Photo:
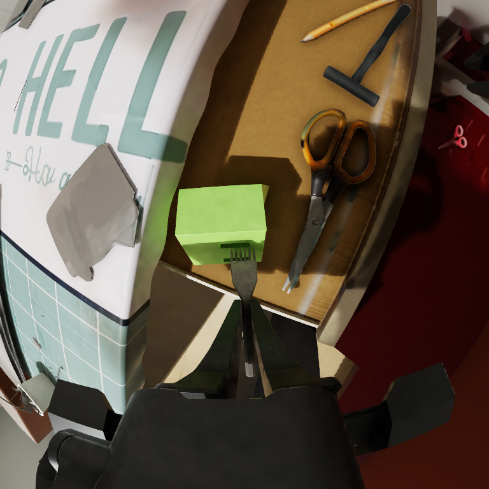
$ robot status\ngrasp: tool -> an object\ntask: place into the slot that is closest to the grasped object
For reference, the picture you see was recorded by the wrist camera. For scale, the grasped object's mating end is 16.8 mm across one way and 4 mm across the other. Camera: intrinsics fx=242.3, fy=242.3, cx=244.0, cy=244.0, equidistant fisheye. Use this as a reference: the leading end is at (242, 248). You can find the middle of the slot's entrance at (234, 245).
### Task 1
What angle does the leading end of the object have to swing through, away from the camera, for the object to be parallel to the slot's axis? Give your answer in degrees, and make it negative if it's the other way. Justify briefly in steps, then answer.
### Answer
If it were straight, the object would be seen about 68° from end-on
It's seen about 86° from end-on
Its back end leans 86 - 68 = 18° further from the camera, so its leading end points nearer to the camera
Final answer: 18
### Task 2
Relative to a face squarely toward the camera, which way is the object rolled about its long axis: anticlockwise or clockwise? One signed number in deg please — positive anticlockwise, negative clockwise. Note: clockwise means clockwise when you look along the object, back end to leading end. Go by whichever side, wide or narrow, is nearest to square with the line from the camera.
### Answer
-3
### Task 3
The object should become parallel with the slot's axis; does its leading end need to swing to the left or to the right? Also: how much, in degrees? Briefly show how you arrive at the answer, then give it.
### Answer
Leading end at (242, 248)
50 mm back along its center line: (247, 324)
If it were straight, that would be at (247, 326)
The difference has a component of 0.9 px to the right
At about 1.6 px/mm, that's 0.9 / 1.6 = 0.6 mm
Its back end leans asin(0.6 / 50) = 1° that way, so its leading end points to the left
Final answer: right, 1°
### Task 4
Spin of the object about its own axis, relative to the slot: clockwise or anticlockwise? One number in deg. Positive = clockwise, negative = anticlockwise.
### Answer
3
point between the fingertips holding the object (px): (244, 303)
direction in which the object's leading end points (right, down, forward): [-0.06, -0.99, 0.08]
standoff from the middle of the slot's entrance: 2.9 mm
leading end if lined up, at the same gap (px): (234, 249)
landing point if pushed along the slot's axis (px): (242, 244)
